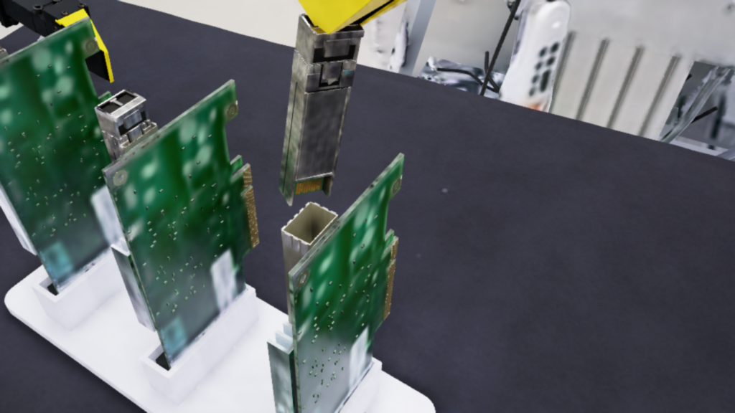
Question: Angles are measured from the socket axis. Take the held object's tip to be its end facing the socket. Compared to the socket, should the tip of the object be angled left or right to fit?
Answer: Right.

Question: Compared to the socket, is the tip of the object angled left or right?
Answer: Left.

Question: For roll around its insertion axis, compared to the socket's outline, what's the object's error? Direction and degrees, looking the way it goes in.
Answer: Clockwise 30°

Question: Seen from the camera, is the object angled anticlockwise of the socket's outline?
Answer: No

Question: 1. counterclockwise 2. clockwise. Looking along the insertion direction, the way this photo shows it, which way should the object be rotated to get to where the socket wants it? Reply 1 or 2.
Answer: 1

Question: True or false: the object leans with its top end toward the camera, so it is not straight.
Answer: False

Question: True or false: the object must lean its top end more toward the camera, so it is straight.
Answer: True

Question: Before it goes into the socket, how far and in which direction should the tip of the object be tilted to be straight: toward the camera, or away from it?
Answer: 2° away from the camera

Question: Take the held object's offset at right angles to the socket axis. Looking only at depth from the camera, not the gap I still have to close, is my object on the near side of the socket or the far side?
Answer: It's on the far side.

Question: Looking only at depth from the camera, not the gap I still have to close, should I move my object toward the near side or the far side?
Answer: Toward the near side.

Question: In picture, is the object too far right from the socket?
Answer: No

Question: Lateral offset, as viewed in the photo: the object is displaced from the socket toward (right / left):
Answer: Left
